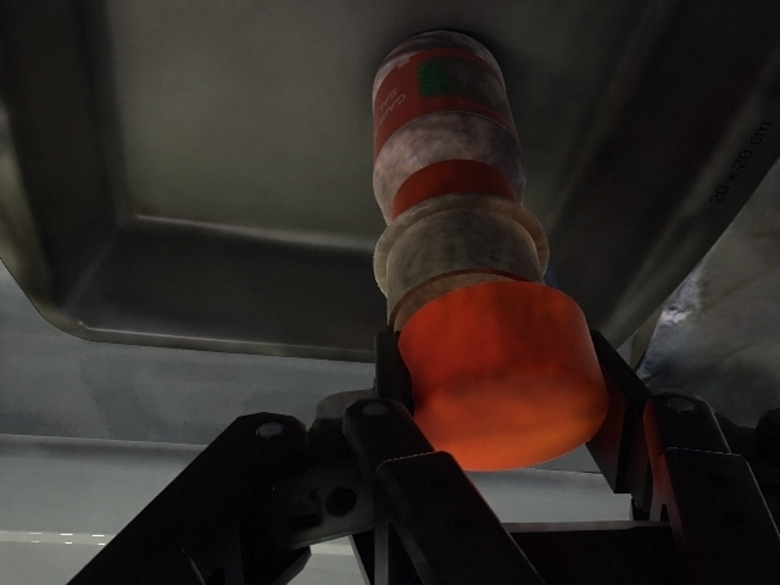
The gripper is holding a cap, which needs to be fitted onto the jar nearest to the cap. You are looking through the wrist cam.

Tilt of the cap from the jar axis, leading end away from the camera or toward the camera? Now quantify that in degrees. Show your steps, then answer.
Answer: If it were straight, the cap would be seen about 50° from end-on
It's seen about 55° from end-on
Its back end leans 55 - 50 = 5° away from the camera, so its leading end points toward the camera
Answer: toward, 5 degrees

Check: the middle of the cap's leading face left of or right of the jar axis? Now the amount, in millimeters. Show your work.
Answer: Leading end at (490, 340), jar at (469, 328)
Gap along the axis ≈ 3.4 mm
Pushed straight on, it lands at (488, 329)
Its miss has a component of 18.5 px right
Scale that way ≈ 4.28 px/mm
Offset = 18.5 / 4.28 = 4.3 mm
Answer: right, 4.3 mm

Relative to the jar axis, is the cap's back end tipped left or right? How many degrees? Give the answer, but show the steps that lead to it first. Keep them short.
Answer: Leading end at (490, 340)
20 mm back along its center line: (505, 417)
If it were straight, that would be at (503, 412)
The difference has a component of 0.8 px right
At about 4.75 px/mm, that's 0.8 / 4.75 = 0.2 mm
Its back end leans asin(0.2 / 20) = 1° that way, so its leading end points left
Answer: right, 1 degree
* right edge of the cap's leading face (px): (585, 325)
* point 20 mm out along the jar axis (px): (480, 397)
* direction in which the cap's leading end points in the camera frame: [-0.06, -0.77, 0.64]
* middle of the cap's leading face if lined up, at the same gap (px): (471, 339)
